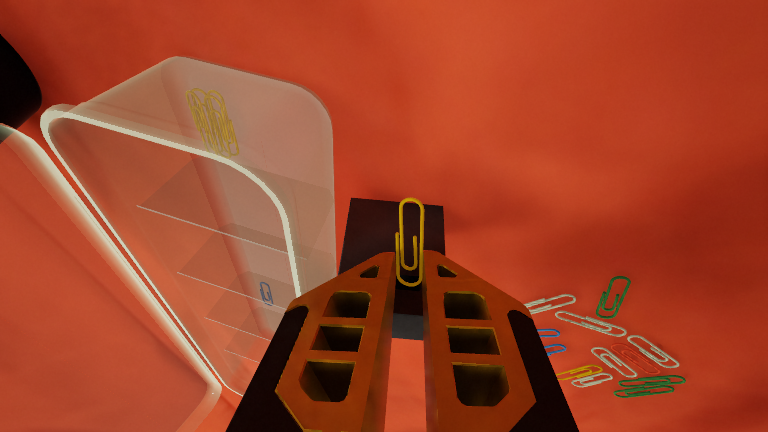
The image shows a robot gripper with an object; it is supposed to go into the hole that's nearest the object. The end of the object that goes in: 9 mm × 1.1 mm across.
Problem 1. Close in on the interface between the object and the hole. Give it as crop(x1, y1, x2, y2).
crop(320, 130, 520, 330)
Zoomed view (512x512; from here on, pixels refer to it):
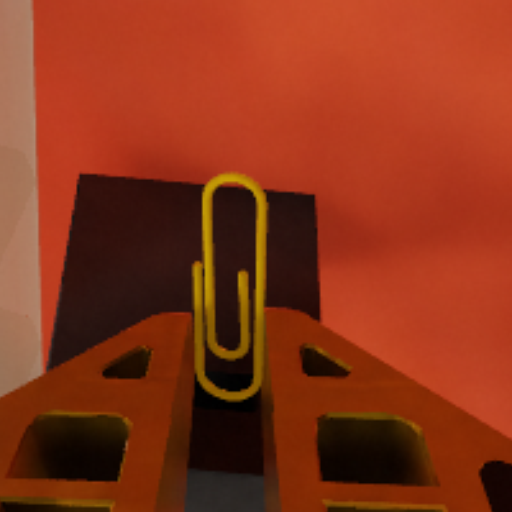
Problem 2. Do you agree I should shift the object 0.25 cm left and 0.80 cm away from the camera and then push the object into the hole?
Not yet. Tilt the object's tail end 9.2° right and 15.1° towards the camera, pivoting on its leading end. Roll it 11.2° counterclockwise, as seen from its tail end. Then make that move, and push it straight in.
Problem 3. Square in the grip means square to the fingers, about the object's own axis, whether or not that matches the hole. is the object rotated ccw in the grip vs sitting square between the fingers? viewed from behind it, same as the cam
no
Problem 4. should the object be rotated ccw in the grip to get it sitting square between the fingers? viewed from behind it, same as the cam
yes
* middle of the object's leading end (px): [228, 399]
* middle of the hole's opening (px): [212, 389]
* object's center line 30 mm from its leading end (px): [226, 208]
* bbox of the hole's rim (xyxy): [162, 366, 260, 413]
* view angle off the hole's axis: 31.8°
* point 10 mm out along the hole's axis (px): [219, 352]
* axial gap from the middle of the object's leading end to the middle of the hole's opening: 1.15 cm
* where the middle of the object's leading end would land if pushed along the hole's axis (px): [219, 441]
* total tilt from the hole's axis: 17.6°
